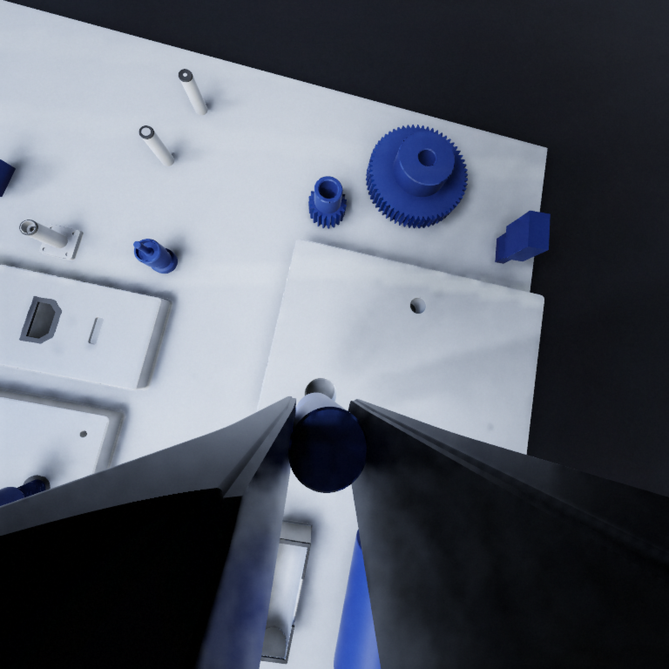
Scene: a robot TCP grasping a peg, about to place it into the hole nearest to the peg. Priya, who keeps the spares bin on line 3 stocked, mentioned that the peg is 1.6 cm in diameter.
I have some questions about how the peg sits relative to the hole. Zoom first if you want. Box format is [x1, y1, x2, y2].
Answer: [240, 380, 420, 560]
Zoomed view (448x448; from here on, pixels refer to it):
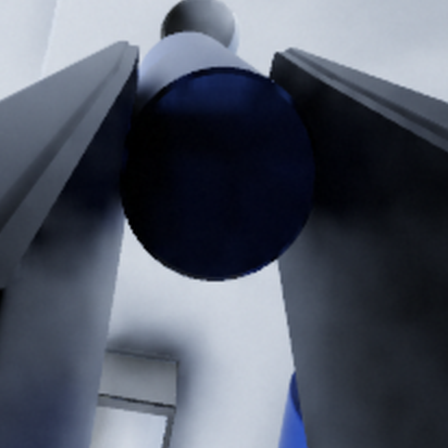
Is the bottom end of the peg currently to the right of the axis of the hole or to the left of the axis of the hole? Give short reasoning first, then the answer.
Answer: Leading end at (187, 82), hole at (200, 35)
Gap along the axis ≈ 30.8 mm
Pushed straight in, it lands at (187, 47)
Its miss has a component of 12.6 px left
Scale that way ≈ 4.73 px/mm
Offset = 12.6 / 4.73 = 2.7 mm
=> Left
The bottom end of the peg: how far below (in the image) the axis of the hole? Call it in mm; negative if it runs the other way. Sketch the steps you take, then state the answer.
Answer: Leading end at (187, 82), hole at (200, 35)
Gap along the axis ≈ 30.8 mm
Pushed straight in, it lands at (187, 47)
Its miss has a component of 12.2 px toward the bottom of the picture
Scale that way ≈ 4.79 px/mm
Offset = 12.2 / 4.79 = 2.5 mm
=> 2.5
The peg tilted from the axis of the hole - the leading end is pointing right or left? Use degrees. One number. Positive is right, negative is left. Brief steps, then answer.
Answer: Leading end at (187, 82)
30 mm back along its center line: (202, 122)
If it were straight, that would be at (186, 149)
The difference has a component of 16.3 px right
At about 9.13 px/mm, that's 16.3 / 9.13 = 1.8 mm
Its back end leans asin(1.8 / 30) = 3° that way, so its leading end points left
=> -3
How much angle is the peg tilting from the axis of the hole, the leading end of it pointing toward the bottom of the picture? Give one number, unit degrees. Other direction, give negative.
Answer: 5
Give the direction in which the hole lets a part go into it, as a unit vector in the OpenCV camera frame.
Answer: [-0.08, 0.09, 0.99]
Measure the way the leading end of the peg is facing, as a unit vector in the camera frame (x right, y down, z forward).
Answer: [-0.13, 0.18, 0.97]
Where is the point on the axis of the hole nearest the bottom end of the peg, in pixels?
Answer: (204, 66)
